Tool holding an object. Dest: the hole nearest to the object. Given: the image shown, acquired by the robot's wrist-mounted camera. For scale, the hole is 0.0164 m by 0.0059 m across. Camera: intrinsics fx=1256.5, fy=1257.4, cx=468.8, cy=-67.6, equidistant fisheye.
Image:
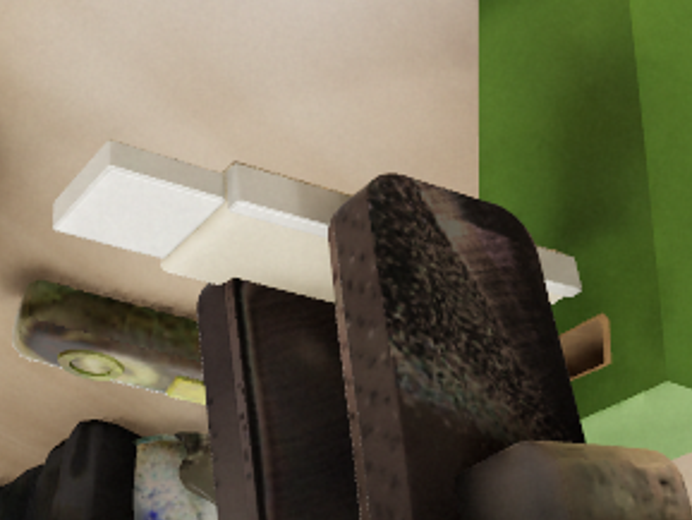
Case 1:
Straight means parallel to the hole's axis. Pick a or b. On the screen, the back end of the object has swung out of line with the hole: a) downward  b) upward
a
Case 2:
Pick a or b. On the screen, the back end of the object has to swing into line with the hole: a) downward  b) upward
b
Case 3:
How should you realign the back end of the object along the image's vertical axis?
Tilt it up
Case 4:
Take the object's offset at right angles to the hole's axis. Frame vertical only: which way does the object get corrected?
Toward the bottom
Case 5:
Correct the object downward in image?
Yes
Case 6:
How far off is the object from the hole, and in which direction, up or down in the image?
5.9 mm up
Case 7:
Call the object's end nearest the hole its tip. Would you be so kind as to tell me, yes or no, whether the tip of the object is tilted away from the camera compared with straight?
Yes
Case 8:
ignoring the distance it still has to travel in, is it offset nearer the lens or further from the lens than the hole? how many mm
nearer the lens, 0.9 mm
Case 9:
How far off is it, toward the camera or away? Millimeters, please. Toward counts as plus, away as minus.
+0.9 mm
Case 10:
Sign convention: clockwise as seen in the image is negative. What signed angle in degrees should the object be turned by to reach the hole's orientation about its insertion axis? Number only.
-5.7
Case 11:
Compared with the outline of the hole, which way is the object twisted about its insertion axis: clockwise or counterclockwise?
It's twisted counterclockwise.
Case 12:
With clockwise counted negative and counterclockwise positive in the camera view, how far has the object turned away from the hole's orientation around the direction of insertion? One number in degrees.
+5.7°
